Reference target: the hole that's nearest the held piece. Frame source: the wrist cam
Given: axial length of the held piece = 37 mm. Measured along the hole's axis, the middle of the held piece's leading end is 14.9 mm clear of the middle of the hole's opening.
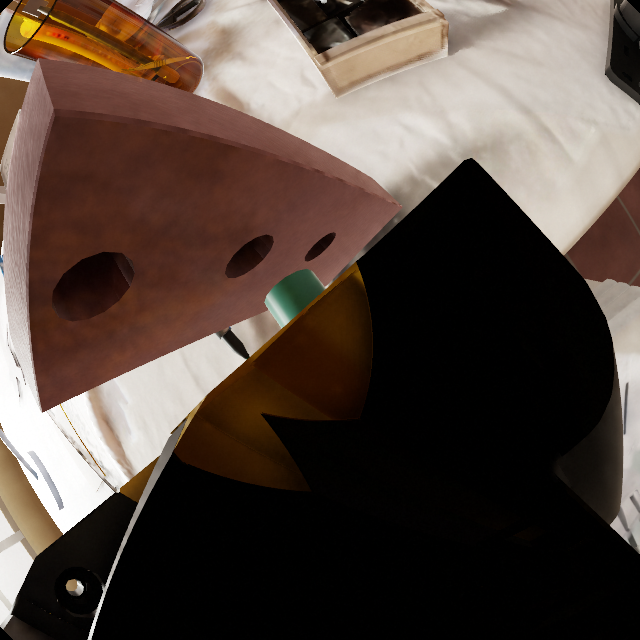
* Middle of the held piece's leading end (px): (288, 288)
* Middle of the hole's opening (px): (250, 257)
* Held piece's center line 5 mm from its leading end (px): (299, 302)
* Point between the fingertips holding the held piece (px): (335, 335)
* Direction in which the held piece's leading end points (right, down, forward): [-0.57, -0.78, 0.26]
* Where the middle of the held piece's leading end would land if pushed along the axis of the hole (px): (254, 248)
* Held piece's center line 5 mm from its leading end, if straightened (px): (301, 302)
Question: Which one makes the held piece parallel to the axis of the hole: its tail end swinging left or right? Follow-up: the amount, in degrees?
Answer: Right, 5 degrees
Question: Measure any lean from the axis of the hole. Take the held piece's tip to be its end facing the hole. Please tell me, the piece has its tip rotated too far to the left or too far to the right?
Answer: Too far to the right.
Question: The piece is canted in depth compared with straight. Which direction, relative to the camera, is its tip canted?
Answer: Away from the camera
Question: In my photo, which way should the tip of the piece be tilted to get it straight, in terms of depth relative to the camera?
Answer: Toward the camera
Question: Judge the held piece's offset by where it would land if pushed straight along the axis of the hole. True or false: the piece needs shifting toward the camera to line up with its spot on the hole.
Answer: False
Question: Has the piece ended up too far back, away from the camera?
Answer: No
